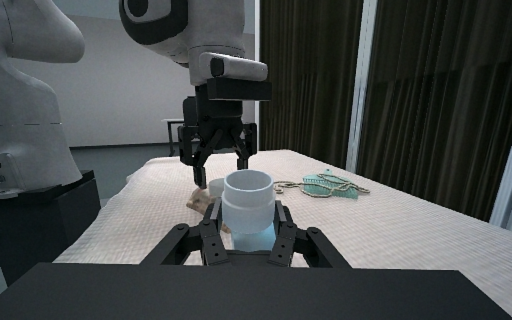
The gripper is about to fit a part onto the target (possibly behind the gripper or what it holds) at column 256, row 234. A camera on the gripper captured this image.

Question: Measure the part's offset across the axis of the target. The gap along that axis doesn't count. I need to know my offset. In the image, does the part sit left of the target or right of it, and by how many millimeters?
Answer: Left of it, 8.2 mm

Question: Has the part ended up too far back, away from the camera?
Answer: No

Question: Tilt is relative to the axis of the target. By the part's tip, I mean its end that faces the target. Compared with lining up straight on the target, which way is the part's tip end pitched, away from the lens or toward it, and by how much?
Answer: Away from the lens, 8°

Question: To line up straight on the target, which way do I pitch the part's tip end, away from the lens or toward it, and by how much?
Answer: Toward the lens, 8°

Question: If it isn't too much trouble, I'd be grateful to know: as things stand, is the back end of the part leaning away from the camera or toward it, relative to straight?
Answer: Toward
